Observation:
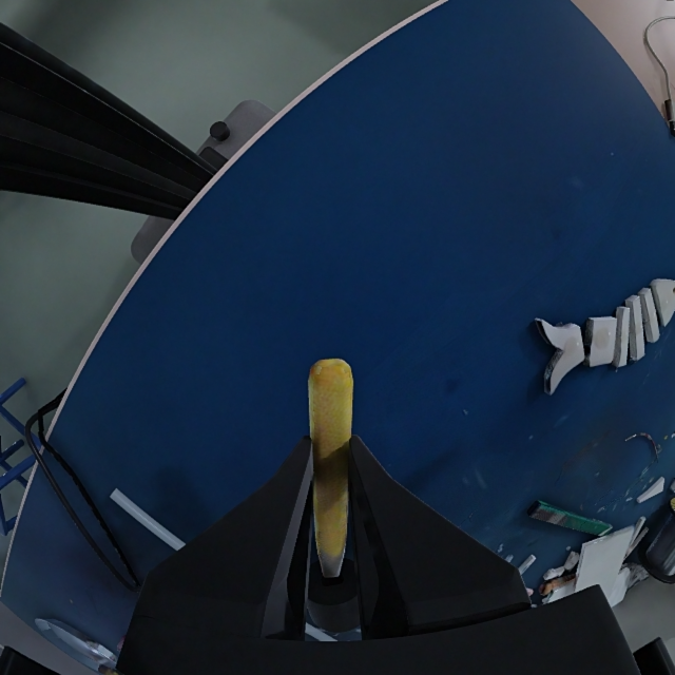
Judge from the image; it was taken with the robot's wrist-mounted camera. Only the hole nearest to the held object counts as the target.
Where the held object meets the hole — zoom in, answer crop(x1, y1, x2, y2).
crop(280, 520, 390, 630)
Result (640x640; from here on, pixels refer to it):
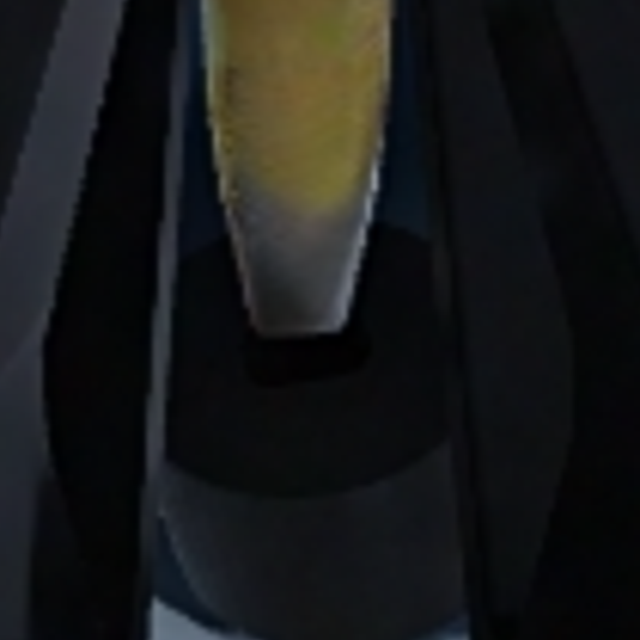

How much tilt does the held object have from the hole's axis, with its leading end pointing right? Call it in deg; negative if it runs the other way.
-6

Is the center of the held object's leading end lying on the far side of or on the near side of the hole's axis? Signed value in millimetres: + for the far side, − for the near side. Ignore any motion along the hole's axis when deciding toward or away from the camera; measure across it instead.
-0.5

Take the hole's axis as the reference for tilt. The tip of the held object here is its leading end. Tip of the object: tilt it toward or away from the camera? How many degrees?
Toward, 10°

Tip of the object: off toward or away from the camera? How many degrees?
Away, 10°

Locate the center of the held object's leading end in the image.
(298, 316)

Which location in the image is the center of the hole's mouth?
(304, 349)

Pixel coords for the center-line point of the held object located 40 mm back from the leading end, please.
(296, 58)

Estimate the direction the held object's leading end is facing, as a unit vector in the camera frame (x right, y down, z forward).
[-0.01, 0.93, 0.37]

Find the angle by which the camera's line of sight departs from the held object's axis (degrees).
29°

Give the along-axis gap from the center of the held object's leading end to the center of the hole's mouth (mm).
5.8 mm

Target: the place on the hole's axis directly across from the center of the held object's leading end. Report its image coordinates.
(295, 312)

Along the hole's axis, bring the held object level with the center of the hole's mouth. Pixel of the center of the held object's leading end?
(307, 353)

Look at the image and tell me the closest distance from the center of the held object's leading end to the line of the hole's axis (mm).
0.6 mm
